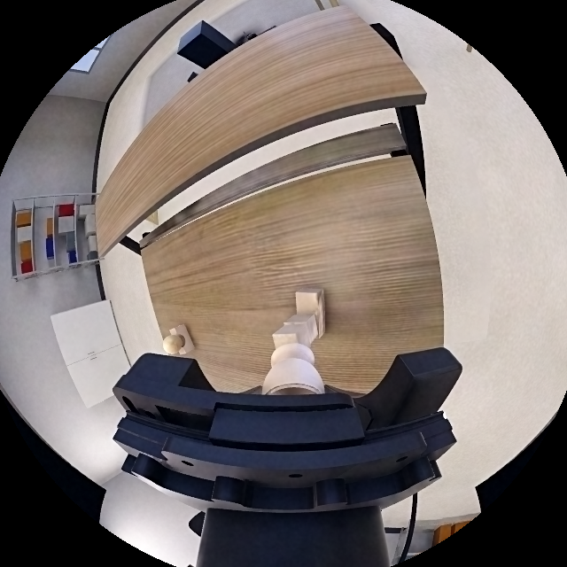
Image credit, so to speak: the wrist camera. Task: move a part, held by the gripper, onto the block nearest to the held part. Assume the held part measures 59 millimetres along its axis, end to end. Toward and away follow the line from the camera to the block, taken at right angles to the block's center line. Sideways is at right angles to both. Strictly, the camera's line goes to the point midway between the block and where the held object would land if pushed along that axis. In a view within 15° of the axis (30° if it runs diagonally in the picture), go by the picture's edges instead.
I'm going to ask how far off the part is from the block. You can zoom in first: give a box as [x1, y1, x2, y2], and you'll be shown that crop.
[230, 280, 370, 420]
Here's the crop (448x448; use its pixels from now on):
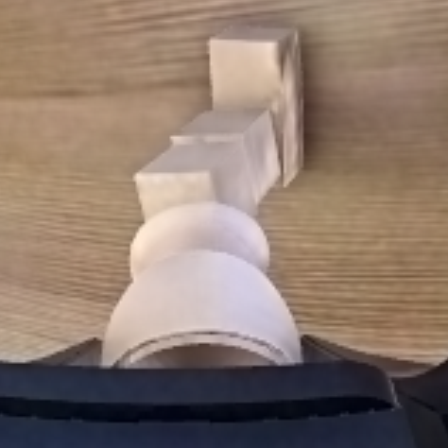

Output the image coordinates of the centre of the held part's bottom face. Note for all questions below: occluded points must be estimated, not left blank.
[199, 258]

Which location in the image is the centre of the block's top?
[178, 214]

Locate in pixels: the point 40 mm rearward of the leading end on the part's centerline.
[201, 351]

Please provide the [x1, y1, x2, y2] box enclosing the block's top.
[131, 172, 227, 254]

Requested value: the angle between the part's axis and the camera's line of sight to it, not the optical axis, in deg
36°

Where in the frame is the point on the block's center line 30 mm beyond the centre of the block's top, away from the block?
[133, 258]

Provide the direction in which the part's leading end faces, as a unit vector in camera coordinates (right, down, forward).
[0.02, -0.26, 0.97]

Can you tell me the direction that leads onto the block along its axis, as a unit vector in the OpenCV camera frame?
[0.45, -0.19, 0.87]

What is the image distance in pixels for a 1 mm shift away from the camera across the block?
2.3

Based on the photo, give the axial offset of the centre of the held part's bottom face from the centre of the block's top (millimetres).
20.9 mm

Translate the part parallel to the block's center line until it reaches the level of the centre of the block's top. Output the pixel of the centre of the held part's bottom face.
[226, 226]

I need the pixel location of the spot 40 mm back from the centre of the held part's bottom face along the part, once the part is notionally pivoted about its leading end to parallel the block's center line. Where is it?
[132, 334]

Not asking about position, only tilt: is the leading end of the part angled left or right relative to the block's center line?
left

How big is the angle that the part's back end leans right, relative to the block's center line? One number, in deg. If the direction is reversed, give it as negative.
+22

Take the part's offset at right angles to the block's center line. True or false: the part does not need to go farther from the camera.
False

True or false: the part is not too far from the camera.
True

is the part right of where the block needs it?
yes

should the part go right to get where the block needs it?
no
